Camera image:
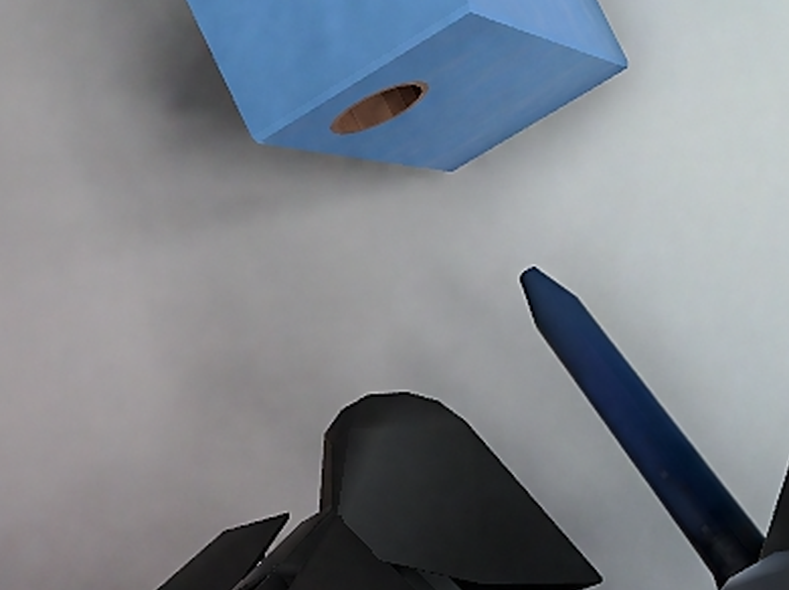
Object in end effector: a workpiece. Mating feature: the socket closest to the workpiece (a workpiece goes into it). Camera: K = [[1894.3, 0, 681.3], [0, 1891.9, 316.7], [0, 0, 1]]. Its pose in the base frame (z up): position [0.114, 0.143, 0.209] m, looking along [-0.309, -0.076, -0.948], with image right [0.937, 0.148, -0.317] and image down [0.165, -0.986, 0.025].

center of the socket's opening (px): (379, 108)
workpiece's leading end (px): (527, 273)
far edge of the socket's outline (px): (386, 119)
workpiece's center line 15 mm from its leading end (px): (642, 426)
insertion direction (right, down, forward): [-0.44, -0.89, 0.13]
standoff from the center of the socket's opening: 16.7 mm
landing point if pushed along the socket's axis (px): (433, 81)

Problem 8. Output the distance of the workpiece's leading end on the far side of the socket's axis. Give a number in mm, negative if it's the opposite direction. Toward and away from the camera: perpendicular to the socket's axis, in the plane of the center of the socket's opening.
-0.2

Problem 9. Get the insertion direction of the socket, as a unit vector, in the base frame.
[-0.60, 0.80, 0.00]

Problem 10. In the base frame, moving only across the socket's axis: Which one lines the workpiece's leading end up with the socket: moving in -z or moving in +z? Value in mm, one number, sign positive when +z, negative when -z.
1.5

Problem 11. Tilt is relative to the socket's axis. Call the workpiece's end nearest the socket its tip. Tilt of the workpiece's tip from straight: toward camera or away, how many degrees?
Away, 10°

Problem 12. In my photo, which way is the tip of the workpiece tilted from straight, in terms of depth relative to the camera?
Away from the camera

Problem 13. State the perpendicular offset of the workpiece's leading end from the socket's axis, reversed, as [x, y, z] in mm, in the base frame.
[-3.5, -2.6, 1.5]

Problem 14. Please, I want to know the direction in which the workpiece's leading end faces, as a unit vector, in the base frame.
[-0.76, 0.64, -0.10]

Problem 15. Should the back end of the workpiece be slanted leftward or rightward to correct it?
It should be slanted leftward.

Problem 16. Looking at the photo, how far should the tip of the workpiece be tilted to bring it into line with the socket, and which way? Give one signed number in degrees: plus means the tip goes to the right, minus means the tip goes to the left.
10°
